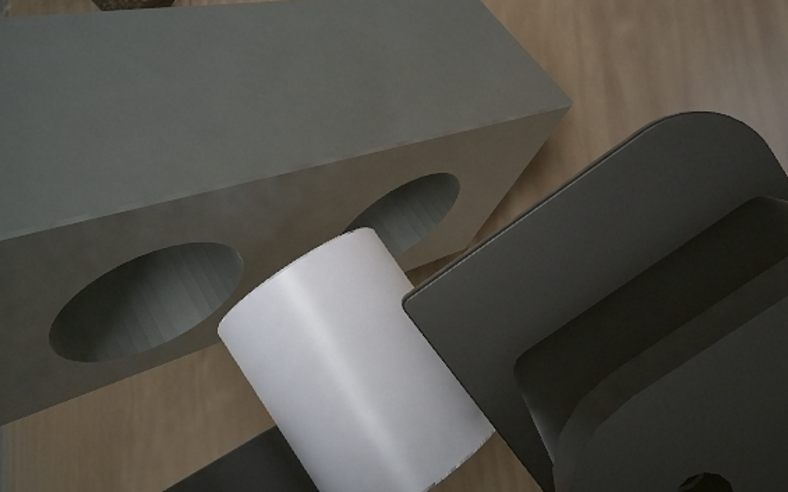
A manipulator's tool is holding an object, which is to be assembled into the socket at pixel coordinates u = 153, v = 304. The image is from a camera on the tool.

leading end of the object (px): [297, 279]
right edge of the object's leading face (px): [371, 232]
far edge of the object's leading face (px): [295, 297]
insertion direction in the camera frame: [-0.53, -0.77, 0.36]
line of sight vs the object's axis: 80 degrees
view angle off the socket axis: 63 degrees
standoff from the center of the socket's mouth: 15.2 mm
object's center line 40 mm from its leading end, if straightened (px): [416, 474]
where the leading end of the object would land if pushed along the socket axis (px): [258, 217]
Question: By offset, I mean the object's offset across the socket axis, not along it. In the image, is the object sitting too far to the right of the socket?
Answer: Yes
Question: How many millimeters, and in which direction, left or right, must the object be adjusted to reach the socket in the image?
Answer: 25.4 mm, left
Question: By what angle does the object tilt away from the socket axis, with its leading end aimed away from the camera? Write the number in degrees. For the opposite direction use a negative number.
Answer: -13
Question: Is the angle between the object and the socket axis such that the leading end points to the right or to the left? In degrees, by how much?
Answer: left, 4 degrees
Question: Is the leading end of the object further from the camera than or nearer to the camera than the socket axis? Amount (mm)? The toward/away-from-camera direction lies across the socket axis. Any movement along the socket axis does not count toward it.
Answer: nearer, 12.0 mm
